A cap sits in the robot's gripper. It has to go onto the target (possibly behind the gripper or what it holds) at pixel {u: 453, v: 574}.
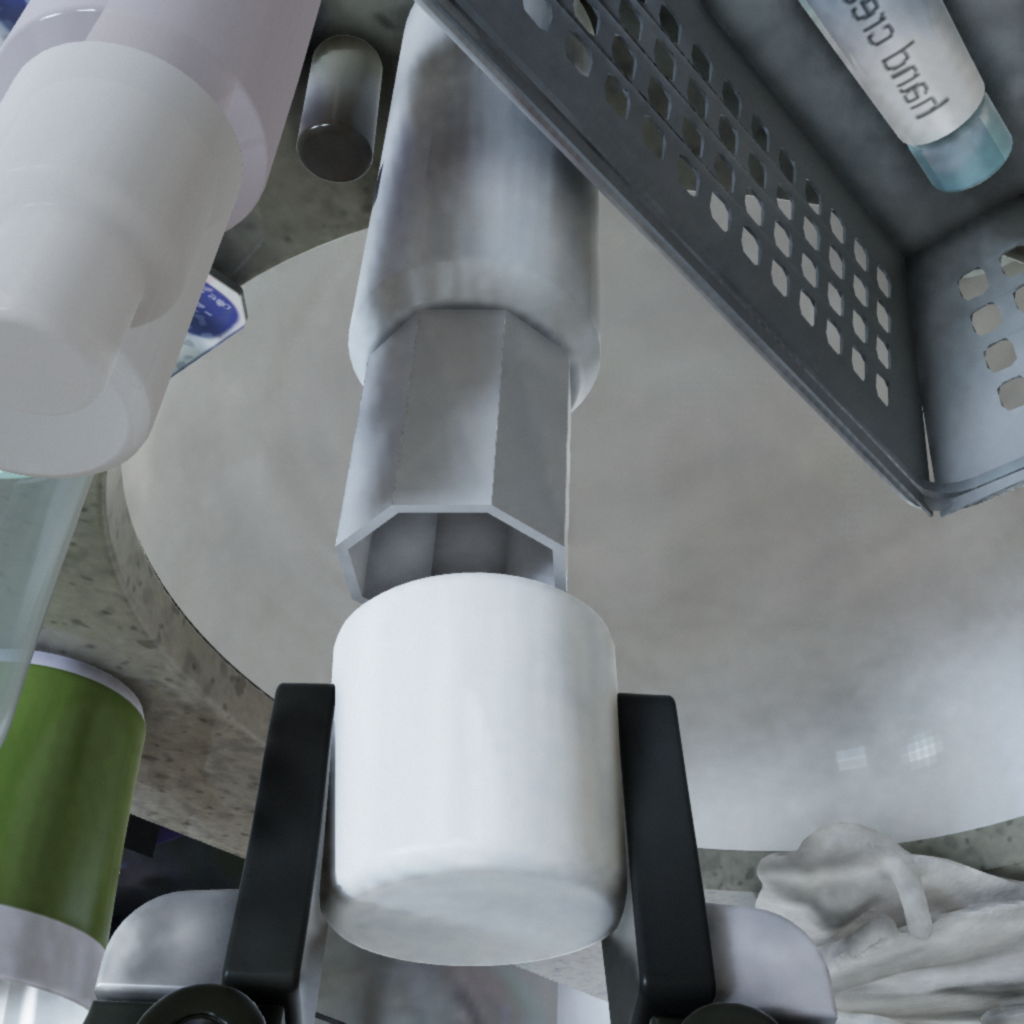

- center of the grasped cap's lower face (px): [474, 645]
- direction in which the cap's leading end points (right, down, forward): [-0.02, -0.78, 0.62]
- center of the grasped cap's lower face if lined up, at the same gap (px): [450, 605]
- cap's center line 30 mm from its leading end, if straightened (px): [455, 884]
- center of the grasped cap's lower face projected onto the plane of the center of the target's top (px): [477, 614]
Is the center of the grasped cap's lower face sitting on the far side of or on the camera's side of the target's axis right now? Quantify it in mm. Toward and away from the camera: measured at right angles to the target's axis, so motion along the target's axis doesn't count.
far side, 9 mm
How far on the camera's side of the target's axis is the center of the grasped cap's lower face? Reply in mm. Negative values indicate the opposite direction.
-9
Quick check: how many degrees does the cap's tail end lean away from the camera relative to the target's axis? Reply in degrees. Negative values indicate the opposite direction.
-0.9
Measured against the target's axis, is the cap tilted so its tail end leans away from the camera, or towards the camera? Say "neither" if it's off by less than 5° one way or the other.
neither
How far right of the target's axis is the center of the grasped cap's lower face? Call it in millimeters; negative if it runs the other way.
3
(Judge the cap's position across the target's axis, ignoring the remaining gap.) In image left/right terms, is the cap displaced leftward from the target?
No
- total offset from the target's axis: 9 mm
